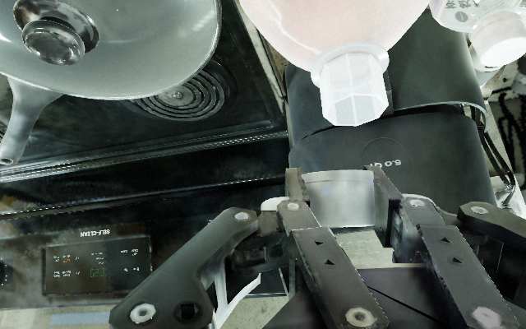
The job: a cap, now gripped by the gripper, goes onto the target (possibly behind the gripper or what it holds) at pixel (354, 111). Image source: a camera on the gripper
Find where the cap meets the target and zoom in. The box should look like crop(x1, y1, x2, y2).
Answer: crop(210, 30, 450, 270)
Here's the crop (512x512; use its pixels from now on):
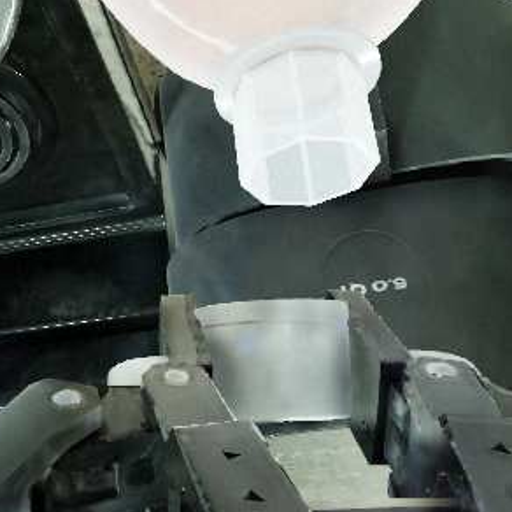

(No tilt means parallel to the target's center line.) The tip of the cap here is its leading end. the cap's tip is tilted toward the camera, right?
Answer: yes

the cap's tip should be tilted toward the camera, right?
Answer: no

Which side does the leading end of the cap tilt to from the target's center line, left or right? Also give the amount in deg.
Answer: right, 4°

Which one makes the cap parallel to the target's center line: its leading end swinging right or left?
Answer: left

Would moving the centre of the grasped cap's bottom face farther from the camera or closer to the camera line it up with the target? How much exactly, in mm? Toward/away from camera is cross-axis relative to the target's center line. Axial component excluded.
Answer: closer, 17.8 mm

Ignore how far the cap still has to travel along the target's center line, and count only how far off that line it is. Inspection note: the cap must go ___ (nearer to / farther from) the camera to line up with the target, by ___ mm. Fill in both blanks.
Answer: Nearer to, 17.8 mm
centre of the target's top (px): (307, 174)
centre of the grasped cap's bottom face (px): (268, 307)
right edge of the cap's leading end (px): (347, 301)
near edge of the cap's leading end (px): (261, 296)
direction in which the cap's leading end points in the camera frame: [-0.03, -0.99, 0.16]

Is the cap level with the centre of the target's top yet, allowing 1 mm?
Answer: no
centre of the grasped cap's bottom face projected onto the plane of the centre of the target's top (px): (257, 225)
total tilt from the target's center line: 15°
